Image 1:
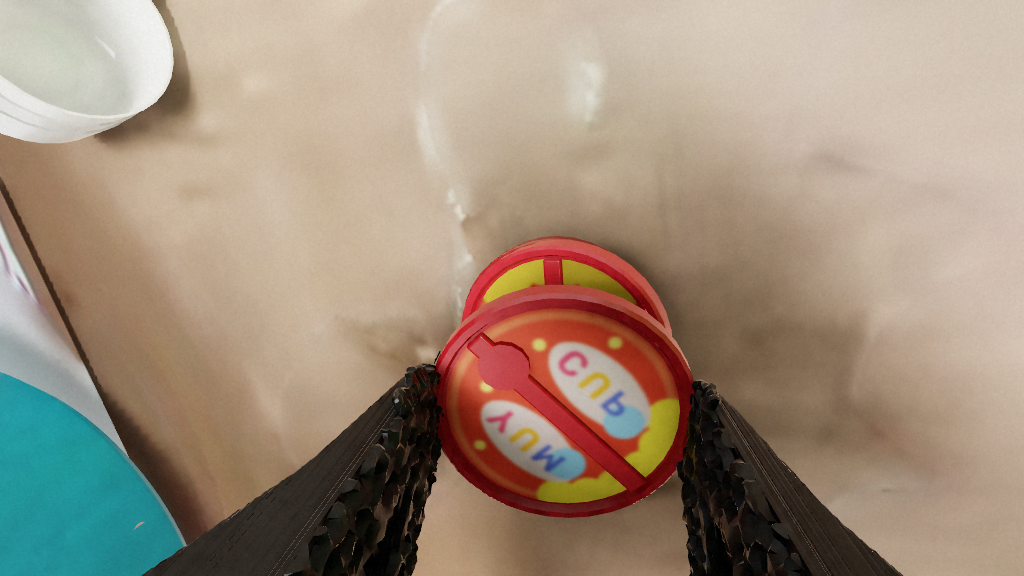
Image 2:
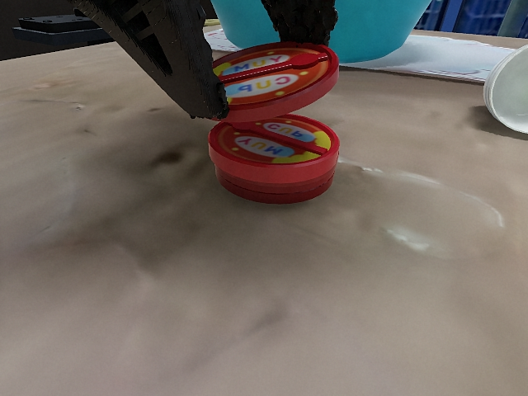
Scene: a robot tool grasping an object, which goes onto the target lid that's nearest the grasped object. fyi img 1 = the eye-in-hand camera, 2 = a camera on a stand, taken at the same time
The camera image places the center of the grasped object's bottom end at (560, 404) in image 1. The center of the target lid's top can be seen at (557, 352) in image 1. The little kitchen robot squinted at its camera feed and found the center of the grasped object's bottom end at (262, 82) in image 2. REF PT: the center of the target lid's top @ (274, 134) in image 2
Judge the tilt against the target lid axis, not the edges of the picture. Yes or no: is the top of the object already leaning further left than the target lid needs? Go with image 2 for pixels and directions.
yes
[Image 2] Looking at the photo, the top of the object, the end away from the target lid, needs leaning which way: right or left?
right
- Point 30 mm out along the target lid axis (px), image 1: (511, 418)
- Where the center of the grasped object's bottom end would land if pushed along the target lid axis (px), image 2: (260, 138)
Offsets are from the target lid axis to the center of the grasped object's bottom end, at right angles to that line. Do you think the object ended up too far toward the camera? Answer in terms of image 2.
Yes
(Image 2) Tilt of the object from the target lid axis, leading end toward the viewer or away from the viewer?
Away
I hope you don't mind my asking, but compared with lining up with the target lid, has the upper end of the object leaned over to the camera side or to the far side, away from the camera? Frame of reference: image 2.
Camera side
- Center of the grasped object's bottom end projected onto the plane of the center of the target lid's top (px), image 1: (584, 360)
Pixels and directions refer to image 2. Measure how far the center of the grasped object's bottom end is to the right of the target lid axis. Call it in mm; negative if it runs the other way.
-5
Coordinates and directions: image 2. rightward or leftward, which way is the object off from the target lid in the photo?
leftward
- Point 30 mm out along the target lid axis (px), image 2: (278, 48)
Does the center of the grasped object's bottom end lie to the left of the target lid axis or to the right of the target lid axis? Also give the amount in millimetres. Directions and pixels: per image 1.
6 mm right
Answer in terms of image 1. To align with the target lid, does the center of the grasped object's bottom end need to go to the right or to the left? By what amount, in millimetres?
6 mm left
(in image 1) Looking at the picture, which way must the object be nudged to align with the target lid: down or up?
Up
